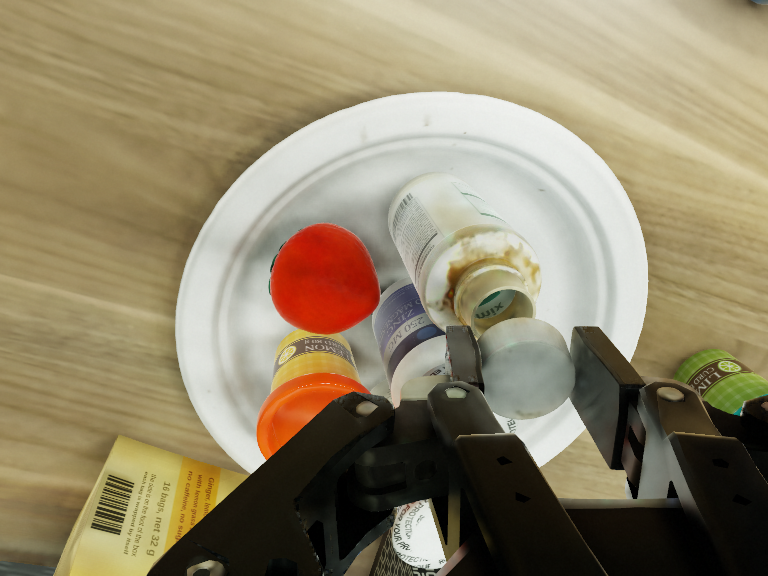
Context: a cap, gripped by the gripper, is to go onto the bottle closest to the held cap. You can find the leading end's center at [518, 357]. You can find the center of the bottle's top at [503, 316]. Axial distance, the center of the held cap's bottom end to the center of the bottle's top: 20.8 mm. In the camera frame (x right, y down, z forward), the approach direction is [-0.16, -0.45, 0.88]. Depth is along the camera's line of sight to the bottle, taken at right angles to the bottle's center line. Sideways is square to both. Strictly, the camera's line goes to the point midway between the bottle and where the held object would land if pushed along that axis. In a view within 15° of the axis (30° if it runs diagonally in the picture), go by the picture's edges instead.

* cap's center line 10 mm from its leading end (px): [525, 379]
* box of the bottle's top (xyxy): [470, 286, 536, 346]
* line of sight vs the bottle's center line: 36°
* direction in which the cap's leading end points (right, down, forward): [0.01, -0.49, 0.87]
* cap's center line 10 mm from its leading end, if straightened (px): [531, 378]
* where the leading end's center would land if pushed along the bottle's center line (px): [494, 320]
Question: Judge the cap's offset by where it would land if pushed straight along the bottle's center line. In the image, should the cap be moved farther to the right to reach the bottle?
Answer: Yes
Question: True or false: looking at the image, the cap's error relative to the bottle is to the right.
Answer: False
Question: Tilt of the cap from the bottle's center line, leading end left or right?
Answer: right
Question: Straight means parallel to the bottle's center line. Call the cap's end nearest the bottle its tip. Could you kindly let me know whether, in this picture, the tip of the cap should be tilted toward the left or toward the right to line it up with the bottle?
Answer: The tip should be tilted toward the left.
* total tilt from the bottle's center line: 10°
